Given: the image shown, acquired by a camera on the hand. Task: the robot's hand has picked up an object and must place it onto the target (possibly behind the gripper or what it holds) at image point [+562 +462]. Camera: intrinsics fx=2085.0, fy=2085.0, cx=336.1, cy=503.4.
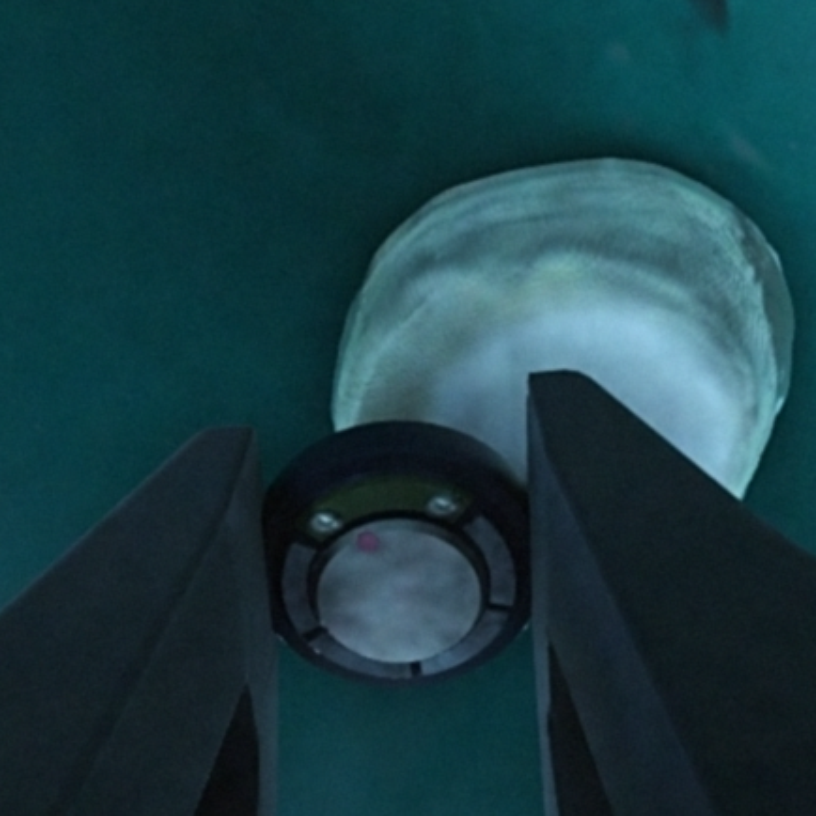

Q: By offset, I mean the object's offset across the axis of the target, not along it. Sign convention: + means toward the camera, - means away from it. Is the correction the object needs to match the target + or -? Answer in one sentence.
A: The correction is +.
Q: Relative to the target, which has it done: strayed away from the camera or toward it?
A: away
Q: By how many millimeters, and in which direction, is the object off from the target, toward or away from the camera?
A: 2.7 mm away from the camera
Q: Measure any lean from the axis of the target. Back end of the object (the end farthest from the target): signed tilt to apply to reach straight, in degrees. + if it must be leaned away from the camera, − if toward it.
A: -3°
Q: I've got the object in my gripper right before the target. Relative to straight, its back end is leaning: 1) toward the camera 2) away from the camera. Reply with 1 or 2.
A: 2
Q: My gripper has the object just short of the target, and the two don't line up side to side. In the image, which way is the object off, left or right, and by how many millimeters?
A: Left, 9.3 mm
